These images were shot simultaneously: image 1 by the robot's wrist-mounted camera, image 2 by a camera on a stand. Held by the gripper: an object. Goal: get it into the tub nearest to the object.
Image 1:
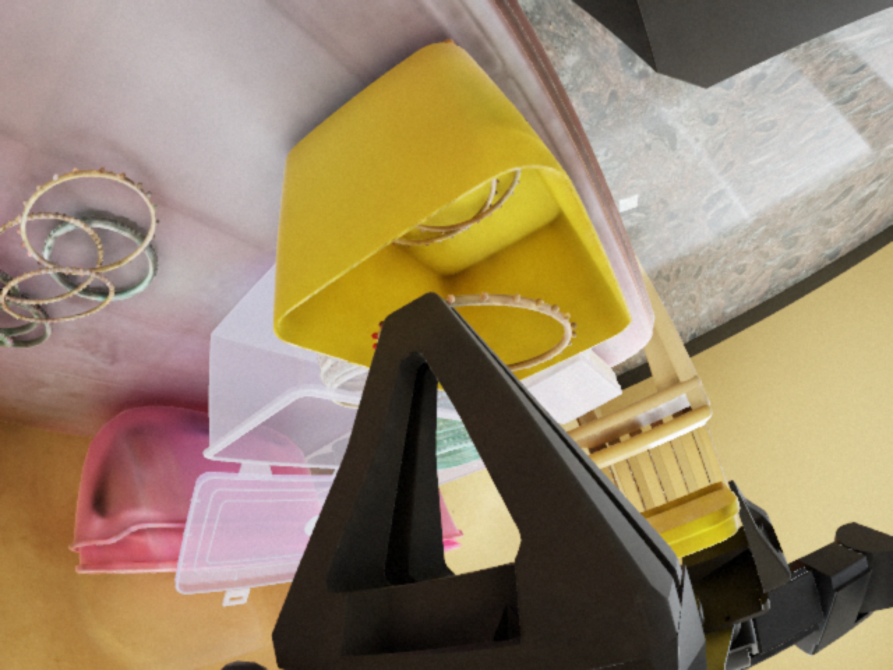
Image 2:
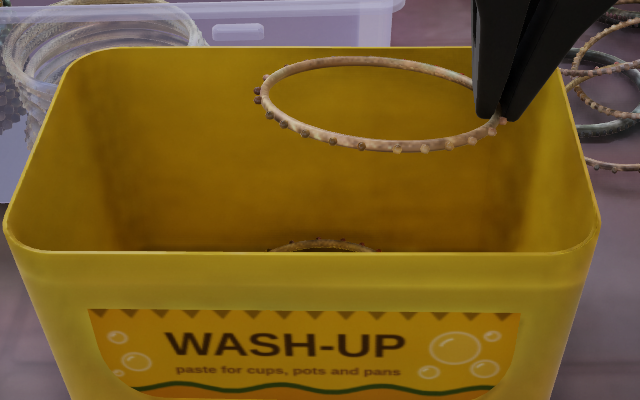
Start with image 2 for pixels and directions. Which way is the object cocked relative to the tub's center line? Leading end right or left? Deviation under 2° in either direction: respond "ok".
Left
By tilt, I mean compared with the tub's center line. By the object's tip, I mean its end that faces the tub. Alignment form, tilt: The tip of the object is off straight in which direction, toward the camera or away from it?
The tip is off straight by 13° toward the camera.
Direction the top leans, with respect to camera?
Away from the camera.
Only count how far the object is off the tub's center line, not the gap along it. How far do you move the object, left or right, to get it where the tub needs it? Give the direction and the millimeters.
17.8 mm left
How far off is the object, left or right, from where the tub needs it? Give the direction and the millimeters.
17.8 mm right
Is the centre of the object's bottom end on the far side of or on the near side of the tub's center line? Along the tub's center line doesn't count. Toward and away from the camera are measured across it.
Far side
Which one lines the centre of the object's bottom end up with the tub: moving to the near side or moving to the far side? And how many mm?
Near side, 1.5 mm
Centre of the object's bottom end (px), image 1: x=474, y=339
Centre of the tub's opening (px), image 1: x=497, y=328
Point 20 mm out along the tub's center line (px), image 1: x=517, y=384
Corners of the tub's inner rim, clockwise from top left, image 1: x=259, y=332, x=547, y=146, x=632, y=326, x=476, y=398
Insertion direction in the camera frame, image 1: [-0.26, -0.87, 0.42]
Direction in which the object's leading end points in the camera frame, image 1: [-0.03, -0.92, 0.39]
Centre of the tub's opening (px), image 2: x=303, y=138
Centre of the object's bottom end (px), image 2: x=379, y=104
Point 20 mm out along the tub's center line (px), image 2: x=300, y=64
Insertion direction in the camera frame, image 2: [0.03, 0.77, 0.63]
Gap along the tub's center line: 7.9 mm
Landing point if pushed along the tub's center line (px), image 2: x=379, y=132
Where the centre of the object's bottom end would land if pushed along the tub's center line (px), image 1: x=466, y=315
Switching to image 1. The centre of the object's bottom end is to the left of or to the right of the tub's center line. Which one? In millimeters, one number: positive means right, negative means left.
-7.7
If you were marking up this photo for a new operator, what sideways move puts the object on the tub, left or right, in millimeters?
Right, 7.7 mm
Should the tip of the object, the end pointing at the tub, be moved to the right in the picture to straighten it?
No
